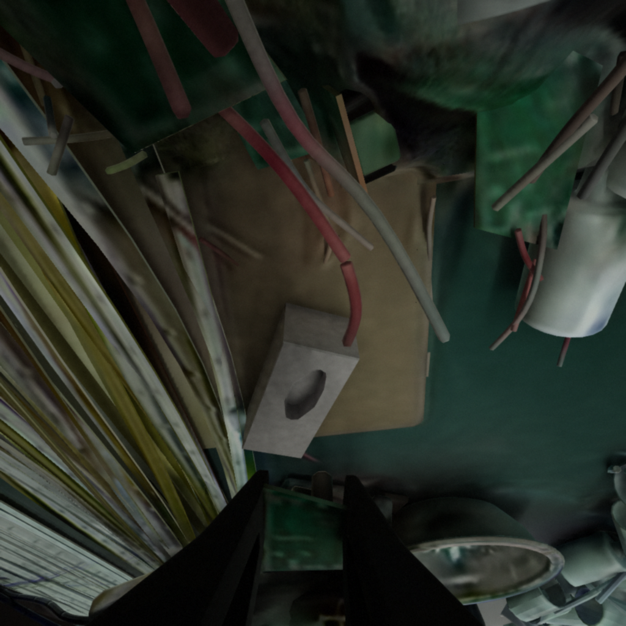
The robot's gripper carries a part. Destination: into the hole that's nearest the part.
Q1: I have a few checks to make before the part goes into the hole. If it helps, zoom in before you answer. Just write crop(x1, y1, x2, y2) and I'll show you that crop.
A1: crop(160, 290, 470, 600)
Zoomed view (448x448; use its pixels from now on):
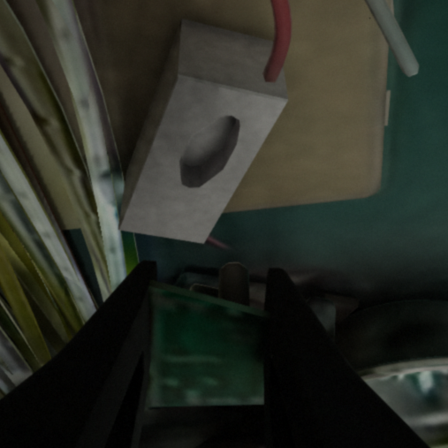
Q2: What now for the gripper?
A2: Tilt the part's back end 8.4 degrees to the far side, pivoting on its leading end. Shift the part 1 mm left. Then guide it straight in.
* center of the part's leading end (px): (209, 302)
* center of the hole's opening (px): (207, 153)
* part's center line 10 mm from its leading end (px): (209, 353)
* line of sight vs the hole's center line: 51.9 degrees
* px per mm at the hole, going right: 3.9
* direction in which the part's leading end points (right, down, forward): [-0.03, -0.51, 0.86]
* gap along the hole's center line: 38 mm
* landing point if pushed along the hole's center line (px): (209, 153)
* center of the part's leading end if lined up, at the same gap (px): (206, 303)
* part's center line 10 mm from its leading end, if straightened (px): (209, 357)
